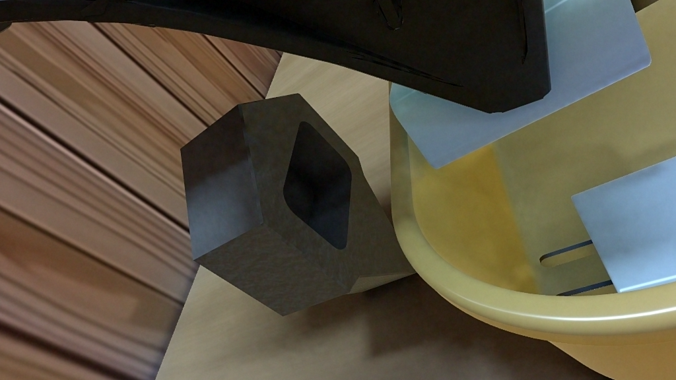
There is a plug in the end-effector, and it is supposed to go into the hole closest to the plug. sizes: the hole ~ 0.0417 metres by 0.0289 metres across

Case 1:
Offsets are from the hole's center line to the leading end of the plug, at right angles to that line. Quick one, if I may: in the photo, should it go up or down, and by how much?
Down, 5 mm
